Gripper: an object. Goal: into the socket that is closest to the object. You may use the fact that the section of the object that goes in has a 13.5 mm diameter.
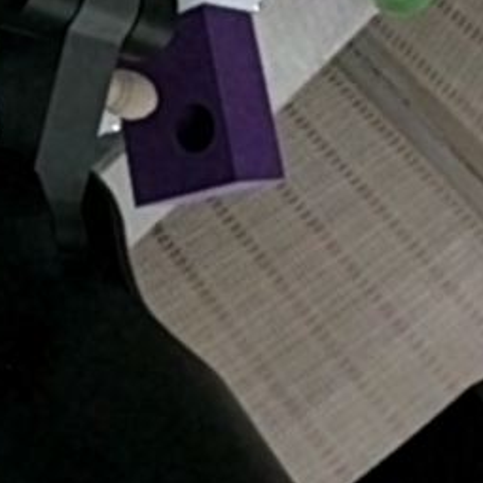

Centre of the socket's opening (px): (194, 128)
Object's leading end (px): (151, 102)
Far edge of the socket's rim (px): (175, 127)
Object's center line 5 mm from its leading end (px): (138, 98)
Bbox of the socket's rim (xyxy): [175, 103, 214, 153]
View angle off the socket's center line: 39.0 deg
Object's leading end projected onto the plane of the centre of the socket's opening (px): (192, 104)
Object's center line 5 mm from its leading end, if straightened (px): (139, 101)

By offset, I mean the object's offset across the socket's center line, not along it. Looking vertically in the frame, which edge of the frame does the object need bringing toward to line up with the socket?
The bottom edge

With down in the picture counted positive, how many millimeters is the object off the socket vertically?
-7.5 mm

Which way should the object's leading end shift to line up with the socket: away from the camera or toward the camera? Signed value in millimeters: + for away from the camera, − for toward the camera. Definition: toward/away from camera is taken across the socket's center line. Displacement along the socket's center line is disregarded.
-1.2
